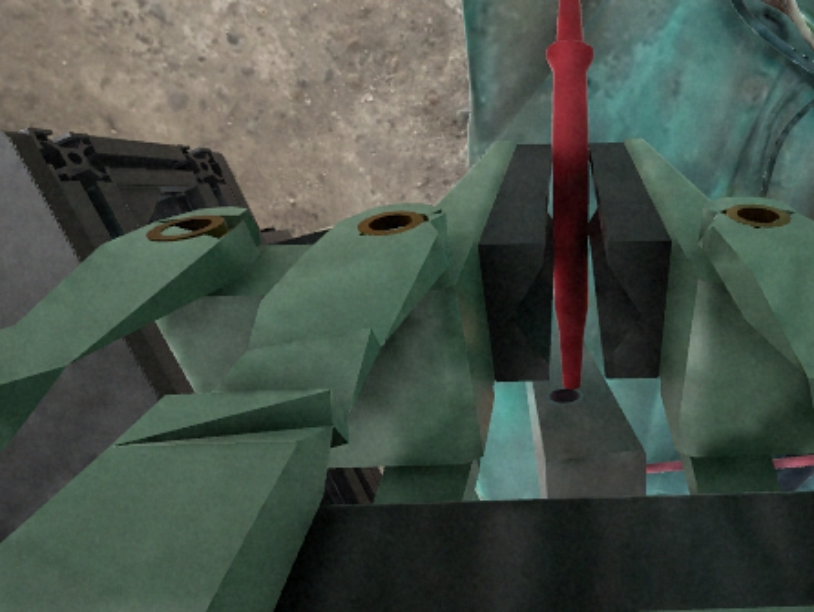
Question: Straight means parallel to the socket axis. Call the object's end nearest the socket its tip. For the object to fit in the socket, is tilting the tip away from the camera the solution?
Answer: Yes
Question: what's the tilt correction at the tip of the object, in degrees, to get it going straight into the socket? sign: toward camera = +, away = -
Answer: -7°
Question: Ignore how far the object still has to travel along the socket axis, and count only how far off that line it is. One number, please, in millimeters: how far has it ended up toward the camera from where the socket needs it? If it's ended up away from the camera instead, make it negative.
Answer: +5.4 mm
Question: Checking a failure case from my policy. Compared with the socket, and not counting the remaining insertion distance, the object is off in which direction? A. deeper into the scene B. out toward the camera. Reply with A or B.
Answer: B
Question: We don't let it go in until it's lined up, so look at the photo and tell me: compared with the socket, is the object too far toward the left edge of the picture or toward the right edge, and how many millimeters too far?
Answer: Toward the right edge, 1.7 mm
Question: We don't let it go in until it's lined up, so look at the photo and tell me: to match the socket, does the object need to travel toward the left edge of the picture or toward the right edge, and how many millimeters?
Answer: Toward the left edge, 1.7 mm
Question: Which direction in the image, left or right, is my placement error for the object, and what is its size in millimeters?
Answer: Right, 1.7 mm
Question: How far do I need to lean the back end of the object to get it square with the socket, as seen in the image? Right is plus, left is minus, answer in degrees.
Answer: -2°
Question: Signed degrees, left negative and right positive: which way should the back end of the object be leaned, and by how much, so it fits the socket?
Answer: -2°
